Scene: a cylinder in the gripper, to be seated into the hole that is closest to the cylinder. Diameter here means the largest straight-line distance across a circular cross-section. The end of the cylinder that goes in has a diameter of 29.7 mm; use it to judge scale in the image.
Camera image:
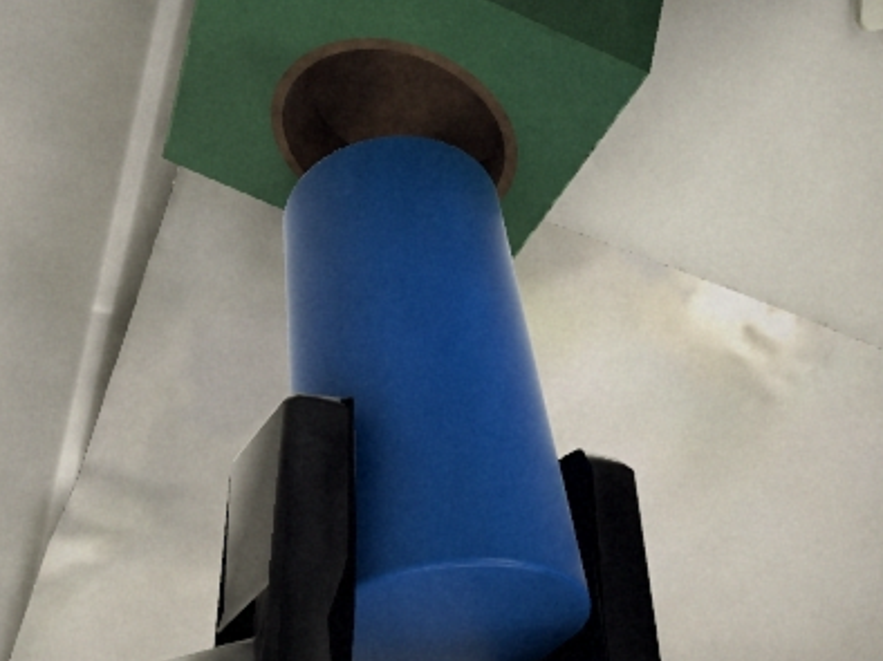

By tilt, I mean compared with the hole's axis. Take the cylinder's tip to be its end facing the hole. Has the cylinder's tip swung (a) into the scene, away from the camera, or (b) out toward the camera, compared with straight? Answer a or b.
a
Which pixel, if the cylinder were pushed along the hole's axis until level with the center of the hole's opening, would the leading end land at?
(415, 148)
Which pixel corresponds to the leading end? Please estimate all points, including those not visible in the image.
(390, 218)
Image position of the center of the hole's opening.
(391, 143)
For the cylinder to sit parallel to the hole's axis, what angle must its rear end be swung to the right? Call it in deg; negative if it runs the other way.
-19
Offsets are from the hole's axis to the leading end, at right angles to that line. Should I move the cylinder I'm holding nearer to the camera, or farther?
I should move it farther.
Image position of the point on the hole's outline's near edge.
(421, 57)
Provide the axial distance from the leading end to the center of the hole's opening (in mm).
14.4
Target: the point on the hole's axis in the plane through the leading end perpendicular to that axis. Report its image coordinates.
(364, 212)
